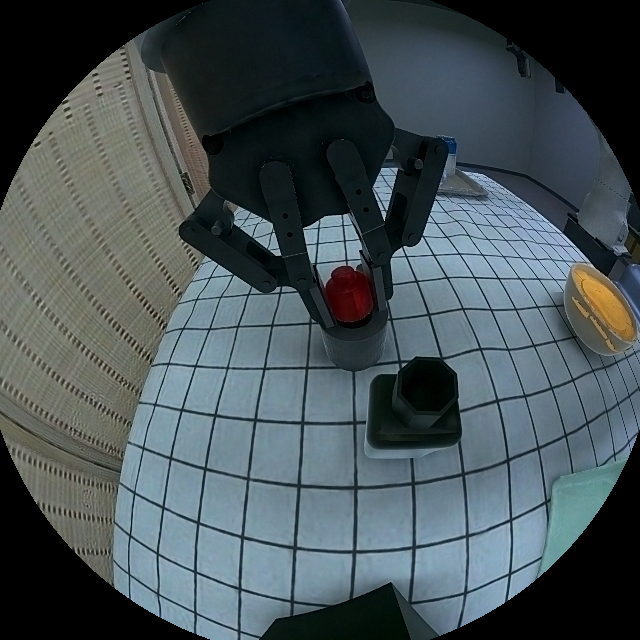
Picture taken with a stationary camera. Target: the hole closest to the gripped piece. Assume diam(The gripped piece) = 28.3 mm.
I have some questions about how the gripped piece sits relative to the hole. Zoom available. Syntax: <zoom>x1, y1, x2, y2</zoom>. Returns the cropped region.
<zoom>280, 240, 400, 360</zoom>
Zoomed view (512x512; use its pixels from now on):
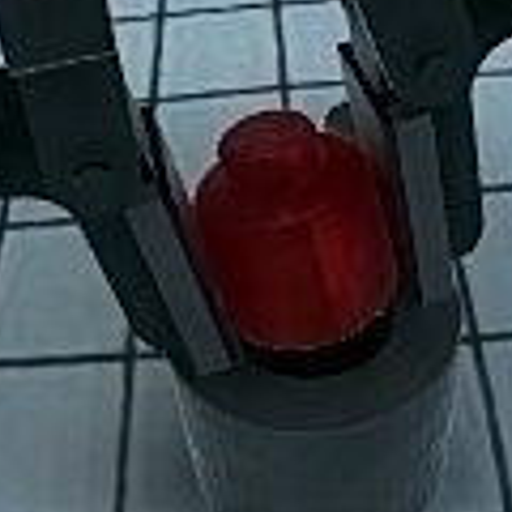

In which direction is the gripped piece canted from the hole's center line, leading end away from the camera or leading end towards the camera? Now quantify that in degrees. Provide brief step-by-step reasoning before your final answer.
Leading end at (311, 290)
30 mm back along its center line: (263, 134)
If it were straight, that would be at (300, 145)
The difference has a component of 18.7 px away from the camera
At about 4.36 px/mm, that's 18.7 / 4.36 = 4.3 mm
Its tail end leans asin(4.3 / 30) = 8° that way, so its leading end points towards the camera
Answer: Towards, 8°

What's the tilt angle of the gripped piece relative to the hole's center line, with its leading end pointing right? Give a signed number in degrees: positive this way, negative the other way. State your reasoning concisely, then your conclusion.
Leading end at (311, 290)
30 mm back along its center line: (263, 134)
If it were straight, that would be at (300, 145)
The difference has a component of 36.1 px left
At about 7.03 px/mm, that's 36.1 / 7.03 = 5.1 mm
Its tail end leans asin(5.1 / 30) = 10° that way, so its leading end points right
Answer: +10

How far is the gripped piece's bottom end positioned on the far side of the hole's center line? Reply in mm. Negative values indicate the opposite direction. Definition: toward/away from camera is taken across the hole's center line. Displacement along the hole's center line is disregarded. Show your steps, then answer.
Leading end at (311, 290), hole at (311, 309)
Gap along the axis ≈ 7.6 mm
Pushed straight in, it lands at (314, 321)
Its miss has a component of 12.1 px towards the camera
Scale that way ≈ 4.47 px/mm
Offset = 12.1 / 4.47 = 2.7 mm
Answer: -2.7

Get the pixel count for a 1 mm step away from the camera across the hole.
4.4

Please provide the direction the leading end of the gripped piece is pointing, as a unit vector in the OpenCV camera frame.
[0.31, 0.72, 0.62]
